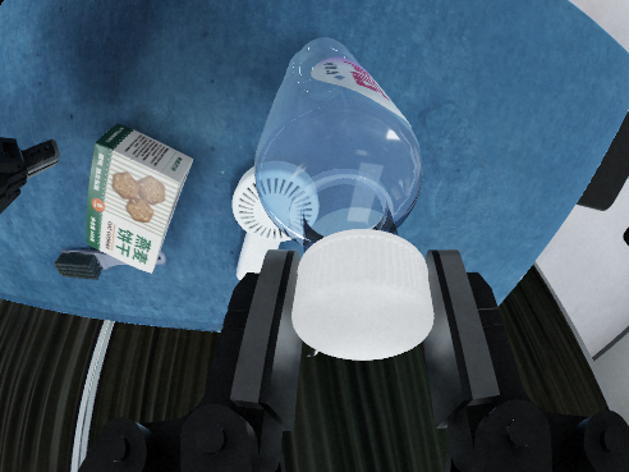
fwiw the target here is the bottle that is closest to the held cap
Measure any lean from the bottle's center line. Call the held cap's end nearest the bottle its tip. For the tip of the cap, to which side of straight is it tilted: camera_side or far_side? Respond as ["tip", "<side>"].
["tip", "far_side"]

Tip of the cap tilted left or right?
Right

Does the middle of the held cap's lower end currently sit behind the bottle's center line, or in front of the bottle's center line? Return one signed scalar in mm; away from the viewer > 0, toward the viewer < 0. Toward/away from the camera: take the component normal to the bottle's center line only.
0.7

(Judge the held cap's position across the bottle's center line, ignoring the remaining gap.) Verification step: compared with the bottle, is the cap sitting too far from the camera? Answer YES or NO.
YES
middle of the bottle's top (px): (342, 220)
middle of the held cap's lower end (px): (362, 278)
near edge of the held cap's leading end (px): (355, 228)
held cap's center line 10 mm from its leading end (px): (362, 312)
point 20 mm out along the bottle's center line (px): (350, 270)
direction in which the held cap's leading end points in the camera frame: [-0.03, -0.68, 0.73]
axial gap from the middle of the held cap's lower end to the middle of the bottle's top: 22.7 mm
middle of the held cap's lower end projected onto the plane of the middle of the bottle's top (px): (351, 220)
